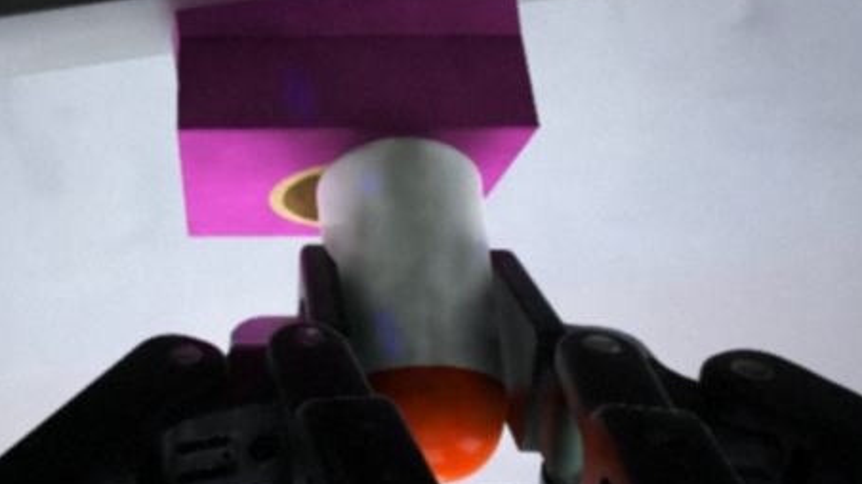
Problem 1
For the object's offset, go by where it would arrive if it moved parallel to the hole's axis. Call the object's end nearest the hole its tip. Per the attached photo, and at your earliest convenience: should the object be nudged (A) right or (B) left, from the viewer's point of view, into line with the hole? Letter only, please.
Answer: B
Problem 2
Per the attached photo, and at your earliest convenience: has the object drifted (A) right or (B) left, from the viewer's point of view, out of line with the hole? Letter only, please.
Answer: A
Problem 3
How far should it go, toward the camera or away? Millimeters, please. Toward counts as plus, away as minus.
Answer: -24.4 mm
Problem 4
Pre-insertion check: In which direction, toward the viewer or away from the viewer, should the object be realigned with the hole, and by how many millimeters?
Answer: Away from the viewer, 24.4 mm
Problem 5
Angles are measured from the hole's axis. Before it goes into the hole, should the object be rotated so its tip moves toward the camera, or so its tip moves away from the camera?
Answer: It should be rotated so its tip moves toward the camera.
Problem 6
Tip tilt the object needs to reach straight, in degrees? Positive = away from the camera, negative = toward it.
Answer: -11°
